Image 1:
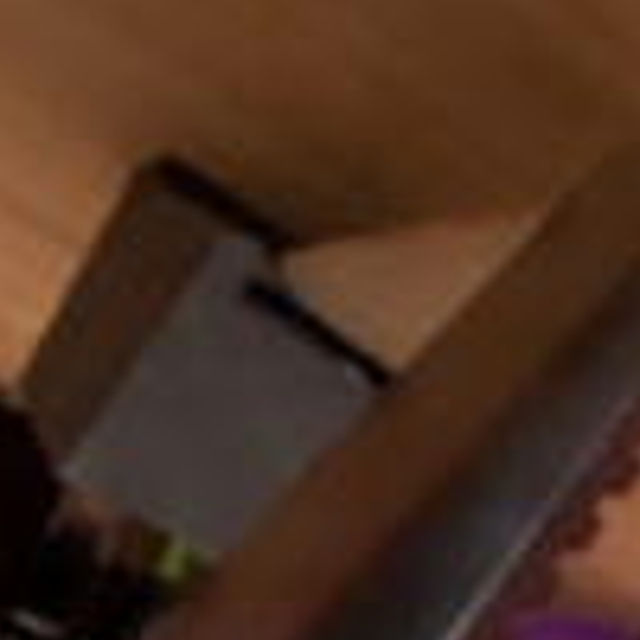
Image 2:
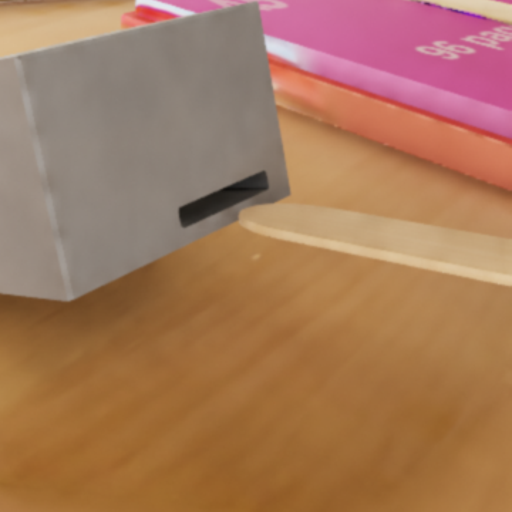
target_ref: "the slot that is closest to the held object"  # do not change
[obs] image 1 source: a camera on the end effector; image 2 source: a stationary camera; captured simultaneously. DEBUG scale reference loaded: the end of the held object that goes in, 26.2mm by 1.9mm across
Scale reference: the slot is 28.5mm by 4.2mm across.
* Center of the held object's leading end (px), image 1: (327, 316)
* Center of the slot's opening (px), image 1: (317, 335)
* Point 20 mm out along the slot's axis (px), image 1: (365, 374)
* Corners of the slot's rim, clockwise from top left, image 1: (250, 275), (396, 369), (381, 392), (234, 299)
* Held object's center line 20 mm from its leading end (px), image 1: (377, 315)
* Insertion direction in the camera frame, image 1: [-0.41, -0.16, 0.90]
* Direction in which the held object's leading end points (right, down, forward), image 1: [-0.42, 0.09, 0.90]
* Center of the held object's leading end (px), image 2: (246, 211)
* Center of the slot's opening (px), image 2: (225, 197)
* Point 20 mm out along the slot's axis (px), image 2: (313, 197)
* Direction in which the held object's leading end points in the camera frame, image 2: [-0.78, -0.17, 0.61]
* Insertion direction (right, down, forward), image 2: [-0.65, 0.00, 0.76]
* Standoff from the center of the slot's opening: 3 mm
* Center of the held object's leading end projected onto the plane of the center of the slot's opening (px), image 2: (234, 211)
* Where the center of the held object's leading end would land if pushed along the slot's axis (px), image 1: (320, 311)

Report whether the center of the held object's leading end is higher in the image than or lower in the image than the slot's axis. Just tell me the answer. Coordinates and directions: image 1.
Higher

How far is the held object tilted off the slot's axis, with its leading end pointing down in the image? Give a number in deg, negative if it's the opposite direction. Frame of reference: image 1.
15

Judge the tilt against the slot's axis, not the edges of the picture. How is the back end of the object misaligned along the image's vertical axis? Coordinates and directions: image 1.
Tilted up

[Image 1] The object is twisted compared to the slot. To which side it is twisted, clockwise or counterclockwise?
Clockwise

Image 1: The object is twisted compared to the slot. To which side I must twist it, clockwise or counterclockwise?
Counterclockwise

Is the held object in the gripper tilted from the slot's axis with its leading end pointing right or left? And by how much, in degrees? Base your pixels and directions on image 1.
1° left

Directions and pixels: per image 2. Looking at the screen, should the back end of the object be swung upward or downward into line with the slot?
upward
